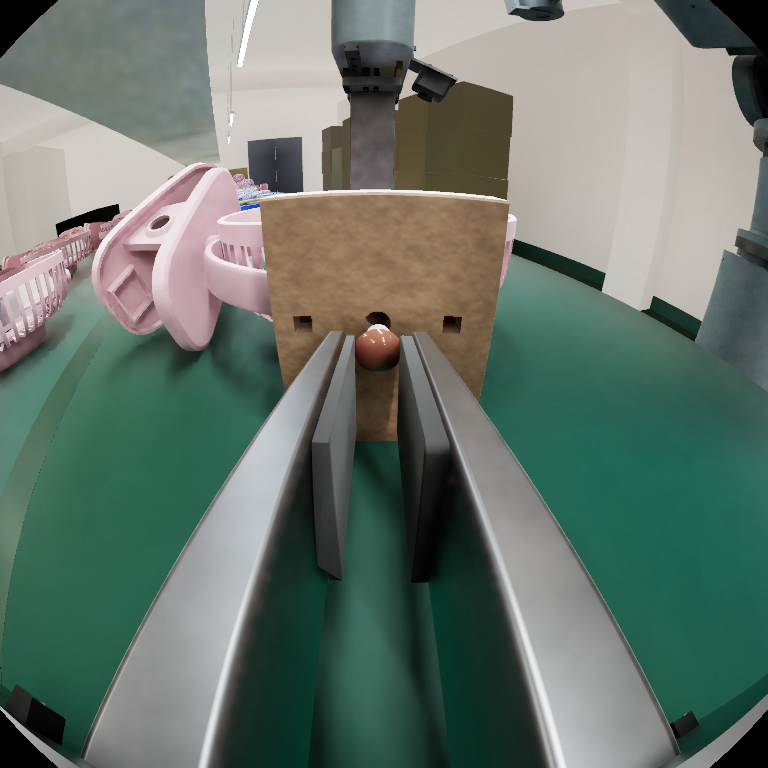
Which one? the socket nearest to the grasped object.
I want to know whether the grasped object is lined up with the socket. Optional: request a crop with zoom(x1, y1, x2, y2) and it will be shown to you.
zoom(320, 280, 420, 380)
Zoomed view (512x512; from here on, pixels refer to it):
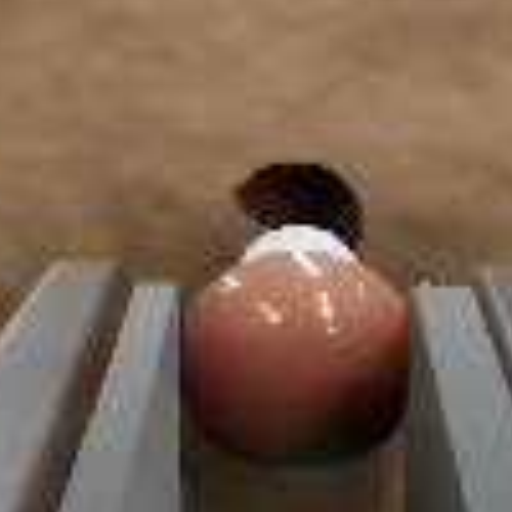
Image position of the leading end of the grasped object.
(298, 282)
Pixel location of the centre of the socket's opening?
(293, 224)
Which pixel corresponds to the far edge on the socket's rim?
(293, 286)
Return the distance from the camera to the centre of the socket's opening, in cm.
10.0 cm
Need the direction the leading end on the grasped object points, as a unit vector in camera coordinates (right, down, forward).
[-0.01, -0.57, 0.82]
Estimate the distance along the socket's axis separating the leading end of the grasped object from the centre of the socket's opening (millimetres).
4.3 mm
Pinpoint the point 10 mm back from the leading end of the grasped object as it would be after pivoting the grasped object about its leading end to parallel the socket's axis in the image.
(297, 371)
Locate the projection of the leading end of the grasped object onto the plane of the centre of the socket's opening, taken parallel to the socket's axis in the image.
(299, 248)
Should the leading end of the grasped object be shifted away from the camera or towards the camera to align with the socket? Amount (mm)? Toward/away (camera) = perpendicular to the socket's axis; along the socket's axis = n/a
Towards, 1.5 mm
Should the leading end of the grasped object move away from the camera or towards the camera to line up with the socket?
Towards
